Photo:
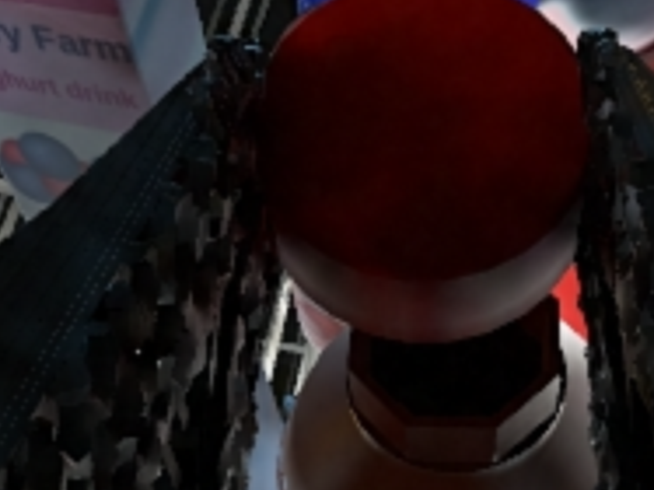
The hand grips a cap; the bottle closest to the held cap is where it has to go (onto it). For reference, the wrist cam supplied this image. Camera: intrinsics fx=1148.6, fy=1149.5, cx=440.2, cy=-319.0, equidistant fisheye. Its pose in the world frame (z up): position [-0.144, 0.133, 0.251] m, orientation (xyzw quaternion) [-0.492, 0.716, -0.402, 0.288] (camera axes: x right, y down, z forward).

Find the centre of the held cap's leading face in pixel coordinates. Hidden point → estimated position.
(426,186)
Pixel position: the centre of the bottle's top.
(454,333)
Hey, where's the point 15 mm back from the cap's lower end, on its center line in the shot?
(423,118)
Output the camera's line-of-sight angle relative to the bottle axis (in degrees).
27°
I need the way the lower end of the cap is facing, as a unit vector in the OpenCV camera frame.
[0.01, 0.74, 0.68]
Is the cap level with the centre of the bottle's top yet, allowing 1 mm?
no
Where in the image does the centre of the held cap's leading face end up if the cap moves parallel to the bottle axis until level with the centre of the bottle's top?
(433,320)
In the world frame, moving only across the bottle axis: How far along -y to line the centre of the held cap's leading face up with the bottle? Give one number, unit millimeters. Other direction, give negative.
1.6
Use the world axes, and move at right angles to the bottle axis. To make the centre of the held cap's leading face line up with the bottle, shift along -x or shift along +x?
-x
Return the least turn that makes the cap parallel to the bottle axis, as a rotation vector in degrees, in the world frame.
[4, 11, 0]
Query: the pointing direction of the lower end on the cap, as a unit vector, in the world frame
[0.19, -0.07, -0.98]
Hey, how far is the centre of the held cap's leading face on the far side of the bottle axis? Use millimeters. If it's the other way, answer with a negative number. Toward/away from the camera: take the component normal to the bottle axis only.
1.8
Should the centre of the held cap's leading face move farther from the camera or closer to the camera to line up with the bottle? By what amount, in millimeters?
closer, 1.8 mm
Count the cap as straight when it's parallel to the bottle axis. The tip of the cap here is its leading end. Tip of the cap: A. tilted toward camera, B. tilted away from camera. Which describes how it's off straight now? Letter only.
B
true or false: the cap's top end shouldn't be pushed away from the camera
false
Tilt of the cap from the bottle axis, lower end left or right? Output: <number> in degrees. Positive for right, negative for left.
0
